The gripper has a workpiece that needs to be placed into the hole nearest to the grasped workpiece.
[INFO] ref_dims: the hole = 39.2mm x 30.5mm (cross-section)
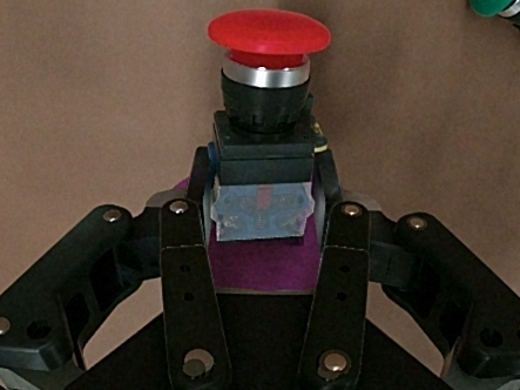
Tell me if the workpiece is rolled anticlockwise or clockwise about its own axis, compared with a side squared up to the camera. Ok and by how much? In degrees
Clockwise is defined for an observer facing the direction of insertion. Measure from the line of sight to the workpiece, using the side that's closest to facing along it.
anticlockwise, 12.6°

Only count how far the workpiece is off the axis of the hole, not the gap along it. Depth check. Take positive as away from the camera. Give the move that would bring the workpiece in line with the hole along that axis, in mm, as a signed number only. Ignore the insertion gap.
+33.0

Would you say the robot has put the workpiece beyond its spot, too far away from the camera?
No

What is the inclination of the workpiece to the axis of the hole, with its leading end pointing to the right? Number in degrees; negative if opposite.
0.5

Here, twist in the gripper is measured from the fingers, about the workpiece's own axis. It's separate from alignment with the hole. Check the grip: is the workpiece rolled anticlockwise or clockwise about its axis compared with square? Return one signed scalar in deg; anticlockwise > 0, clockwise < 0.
10.7

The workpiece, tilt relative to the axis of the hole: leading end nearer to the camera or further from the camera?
nearer

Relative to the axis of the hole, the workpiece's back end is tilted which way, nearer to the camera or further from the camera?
further

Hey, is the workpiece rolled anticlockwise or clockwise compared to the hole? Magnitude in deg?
anticlockwise, 11.0°

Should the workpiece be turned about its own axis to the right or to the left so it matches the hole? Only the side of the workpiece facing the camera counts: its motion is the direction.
left

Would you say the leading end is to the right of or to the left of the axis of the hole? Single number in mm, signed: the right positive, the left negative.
-3.9

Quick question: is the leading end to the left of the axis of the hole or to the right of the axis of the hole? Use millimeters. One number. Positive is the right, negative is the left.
-3.9
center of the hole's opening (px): [262, 221]
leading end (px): [253, 220]
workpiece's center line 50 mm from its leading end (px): [263, 102]
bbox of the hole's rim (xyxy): [220, 199, 304, 246]
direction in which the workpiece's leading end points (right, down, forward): [-0.06, 0.89, 0.44]
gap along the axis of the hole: 30.0 mm
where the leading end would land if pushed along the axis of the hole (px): [249, 271]
